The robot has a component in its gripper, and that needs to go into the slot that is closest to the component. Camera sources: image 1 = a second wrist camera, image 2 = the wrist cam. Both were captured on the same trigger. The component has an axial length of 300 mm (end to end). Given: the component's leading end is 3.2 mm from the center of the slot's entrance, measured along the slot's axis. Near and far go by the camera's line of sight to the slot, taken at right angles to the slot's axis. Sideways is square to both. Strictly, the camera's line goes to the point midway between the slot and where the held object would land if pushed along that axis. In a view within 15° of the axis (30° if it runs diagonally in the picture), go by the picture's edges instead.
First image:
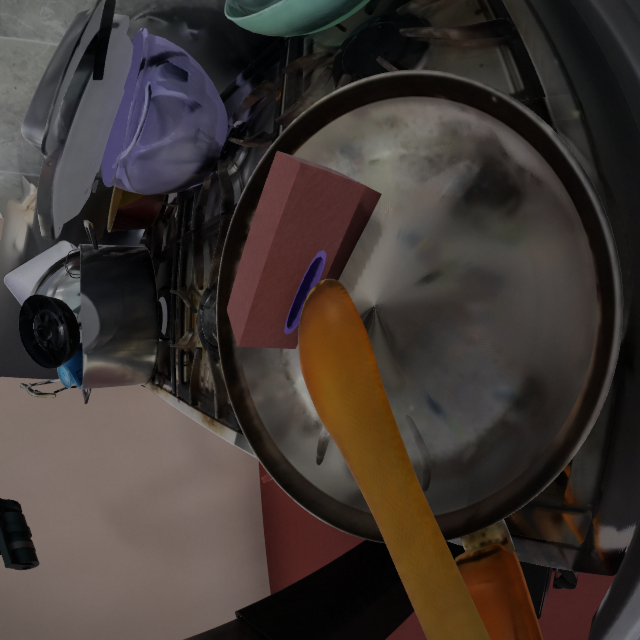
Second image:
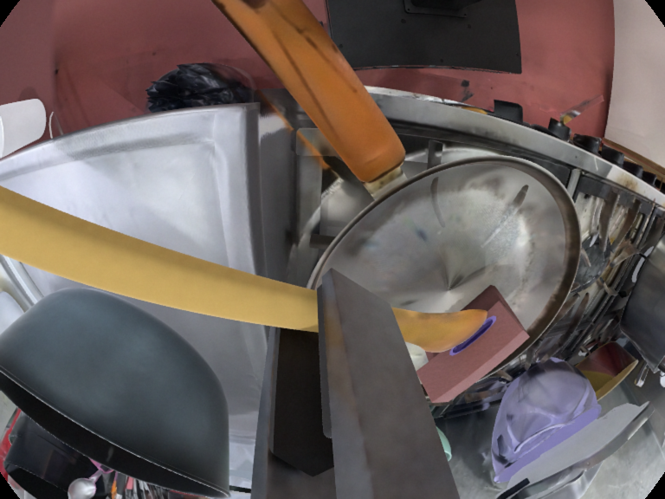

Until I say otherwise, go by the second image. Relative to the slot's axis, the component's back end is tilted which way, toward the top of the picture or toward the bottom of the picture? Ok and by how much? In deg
down, 6 deg
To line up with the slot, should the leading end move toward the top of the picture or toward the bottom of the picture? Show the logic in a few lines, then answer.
Leading end at (472, 333), slot at (472, 336)
Gap along the axis ≈ 3.2 mm
Pushed straight in, it lands at (473, 334)
Its miss has a component of 2.2 px toward the top of the picture
Scale that way ≈ 1.25 px/mm
Offset = 2.2 / 1.25 = 1.8 mm
Final answer: down
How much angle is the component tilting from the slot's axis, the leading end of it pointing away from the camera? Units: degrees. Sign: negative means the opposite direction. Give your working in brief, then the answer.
Leading end at (472, 333)
50 mm back along its center line: (452, 331)
If it were straight, that would be at (446, 320)
The difference has a component of 9.4 px nearer to the camera
At about 1.33 px/mm, that's 9.4 / 1.33 = 7.1 mm
Its back end leans asin(7.1 / 50) = 8° that way, so its leading end points further from the camera
Final answer: 8
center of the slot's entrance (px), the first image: (304, 294)
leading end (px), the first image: (307, 301)
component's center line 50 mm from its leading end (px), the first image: (337, 369)
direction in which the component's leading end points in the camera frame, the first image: [-0.25, -0.54, 0.81]
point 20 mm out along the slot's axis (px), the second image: (464, 331)
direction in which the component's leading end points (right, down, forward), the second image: [0.69, 0.29, 0.67]
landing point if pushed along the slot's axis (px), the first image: (305, 297)
